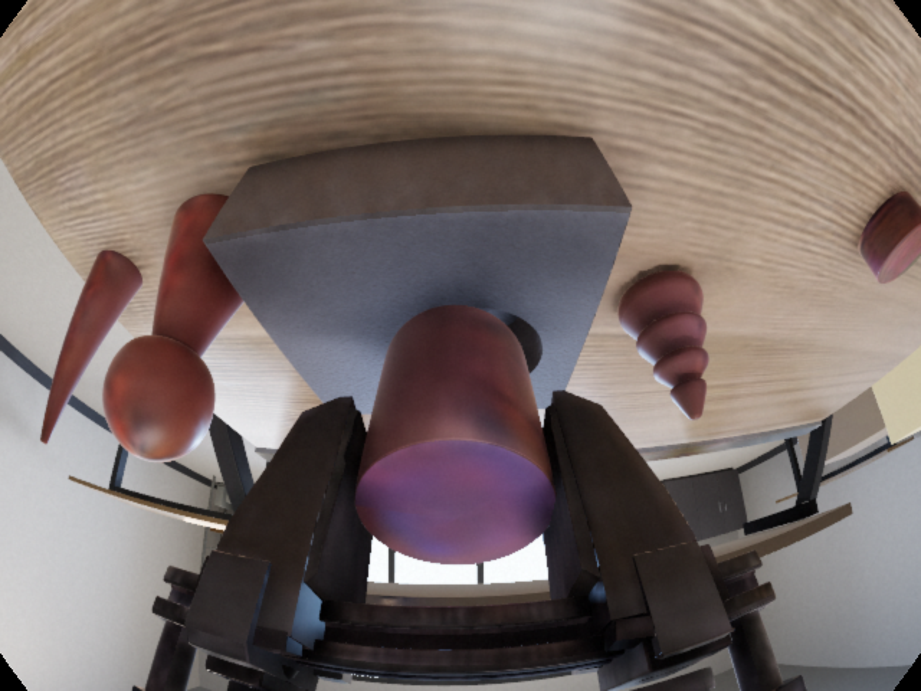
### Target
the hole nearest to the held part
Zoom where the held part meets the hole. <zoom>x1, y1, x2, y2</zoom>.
<zoom>170, 120, 670, 620</zoom>
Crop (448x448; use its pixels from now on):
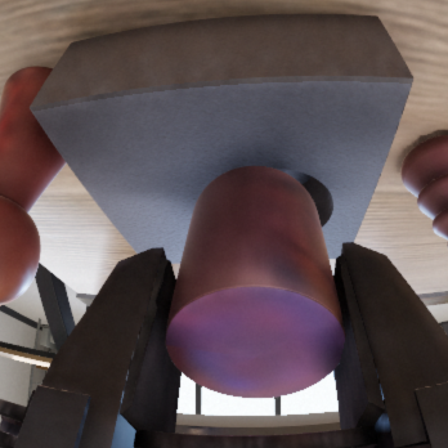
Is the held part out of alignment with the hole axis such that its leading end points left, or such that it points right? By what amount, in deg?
0°
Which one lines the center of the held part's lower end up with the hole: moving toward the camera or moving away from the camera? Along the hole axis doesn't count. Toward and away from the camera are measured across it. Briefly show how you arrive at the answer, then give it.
Leading end at (255,230), hole at (272,213)
Gap along the axis ≈ 11.8 mm
Pushed straight in, it lands at (255,195)
Its miss has a component of 18.3 px toward the camera
Scale that way ≈ 1.73 px/mm
Offset = 18.3 / 1.73 = 10.6 mm
So: Away
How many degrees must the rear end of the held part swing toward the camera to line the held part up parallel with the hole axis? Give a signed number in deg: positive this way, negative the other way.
-24
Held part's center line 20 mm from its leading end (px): (255,282)
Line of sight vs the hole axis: 59°
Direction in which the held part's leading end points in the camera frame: [0.00, -0.54, 0.84]
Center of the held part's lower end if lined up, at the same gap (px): (273,246)
